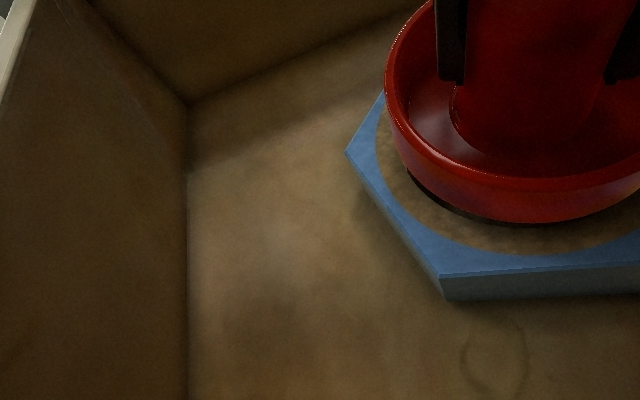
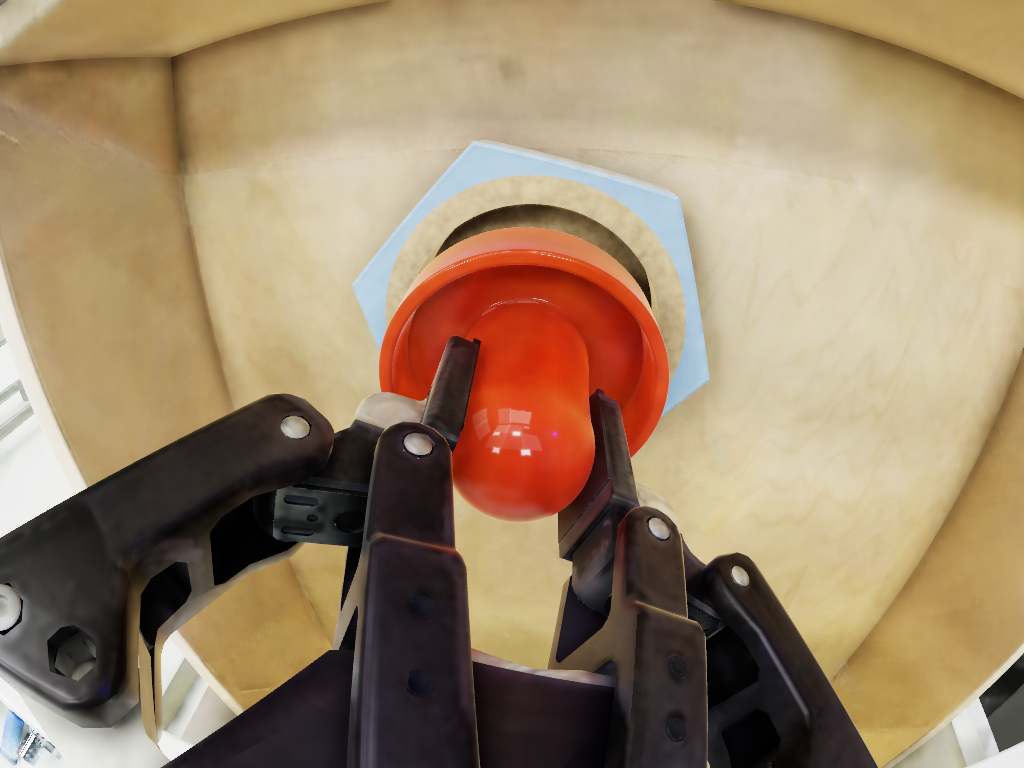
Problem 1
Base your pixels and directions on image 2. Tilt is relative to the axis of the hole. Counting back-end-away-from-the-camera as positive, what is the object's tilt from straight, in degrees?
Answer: 4 degrees

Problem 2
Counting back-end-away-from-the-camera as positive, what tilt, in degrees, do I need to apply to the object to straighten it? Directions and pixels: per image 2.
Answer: -4 degrees

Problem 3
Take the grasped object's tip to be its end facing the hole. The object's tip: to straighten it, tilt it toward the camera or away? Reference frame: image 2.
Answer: Away, by 4°.

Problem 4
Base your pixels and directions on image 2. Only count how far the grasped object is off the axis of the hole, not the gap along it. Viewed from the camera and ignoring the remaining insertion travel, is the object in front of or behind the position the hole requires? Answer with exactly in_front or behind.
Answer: behind

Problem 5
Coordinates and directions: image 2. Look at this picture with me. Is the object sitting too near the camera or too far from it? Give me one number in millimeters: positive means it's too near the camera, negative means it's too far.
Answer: -3.2 mm

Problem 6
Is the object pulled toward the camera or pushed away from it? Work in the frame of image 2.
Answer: pushed

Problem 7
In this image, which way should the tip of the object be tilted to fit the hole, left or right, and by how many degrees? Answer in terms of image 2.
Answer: Right, 4 degrees

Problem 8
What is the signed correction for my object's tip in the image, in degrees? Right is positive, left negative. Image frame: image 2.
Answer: 4°
